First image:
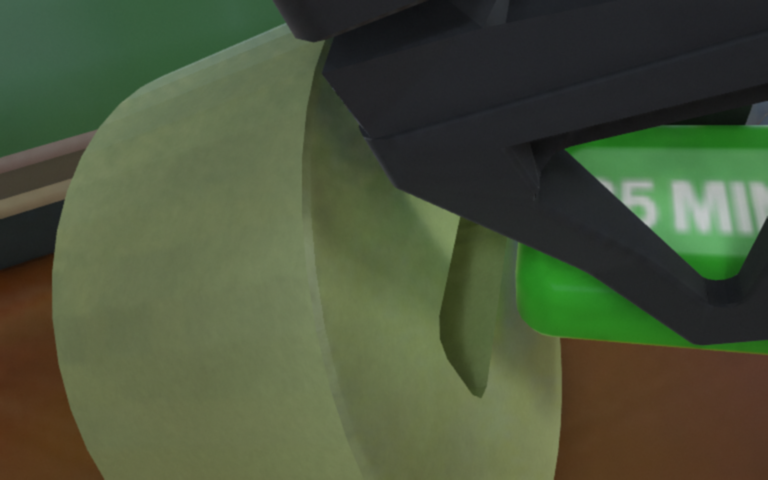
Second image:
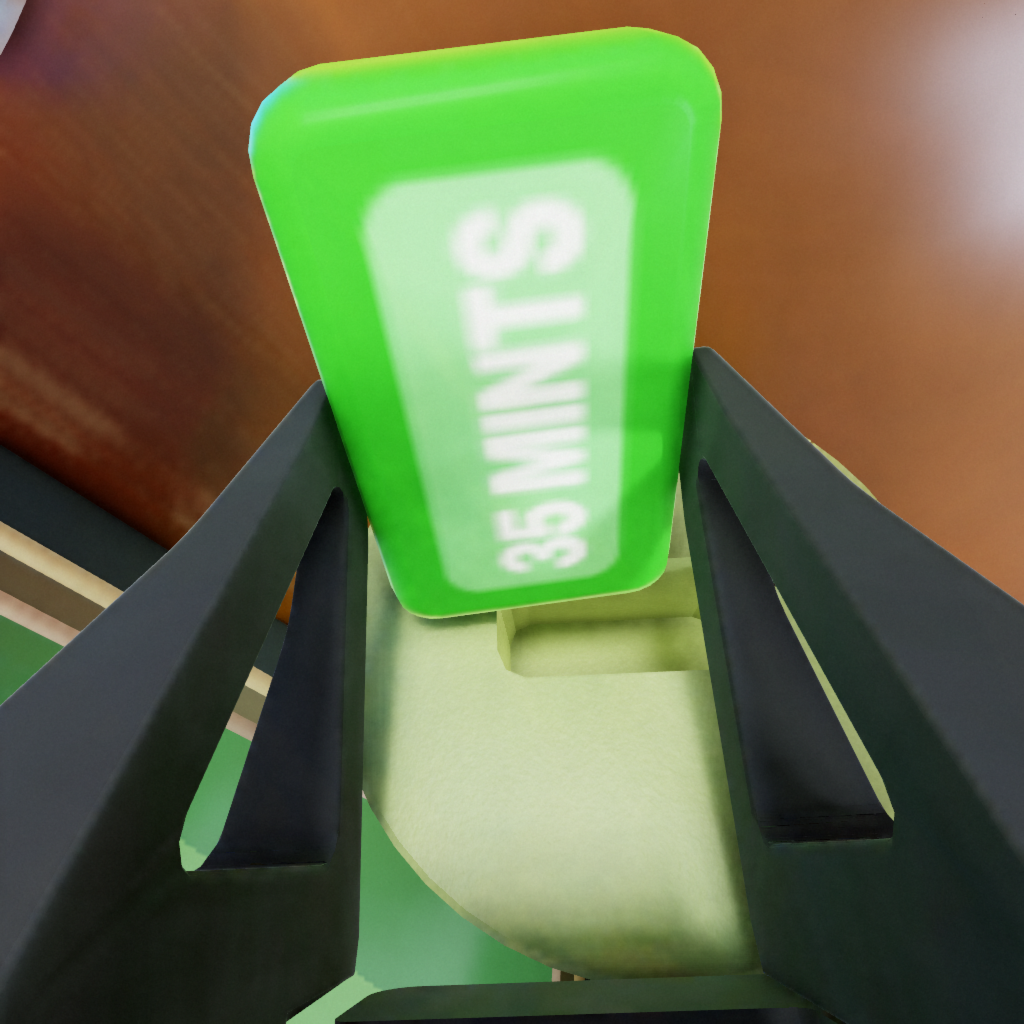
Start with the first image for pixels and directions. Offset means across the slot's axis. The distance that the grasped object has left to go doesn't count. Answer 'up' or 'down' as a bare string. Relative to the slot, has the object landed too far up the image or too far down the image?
up
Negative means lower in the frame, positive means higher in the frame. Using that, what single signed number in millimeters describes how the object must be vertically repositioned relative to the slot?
-8 mm
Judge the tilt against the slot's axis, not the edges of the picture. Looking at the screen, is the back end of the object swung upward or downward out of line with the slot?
downward
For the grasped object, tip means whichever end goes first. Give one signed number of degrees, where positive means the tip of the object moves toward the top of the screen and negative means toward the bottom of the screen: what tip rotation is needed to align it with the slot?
-13
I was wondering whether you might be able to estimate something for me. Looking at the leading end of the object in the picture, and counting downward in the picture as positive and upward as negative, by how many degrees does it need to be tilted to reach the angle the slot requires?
+13°
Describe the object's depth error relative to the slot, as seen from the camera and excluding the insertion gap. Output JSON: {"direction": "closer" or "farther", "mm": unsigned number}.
{"direction": "farther", "mm": 18}
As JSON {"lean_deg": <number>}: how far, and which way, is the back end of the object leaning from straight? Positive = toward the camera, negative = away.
{"lean_deg": -14}
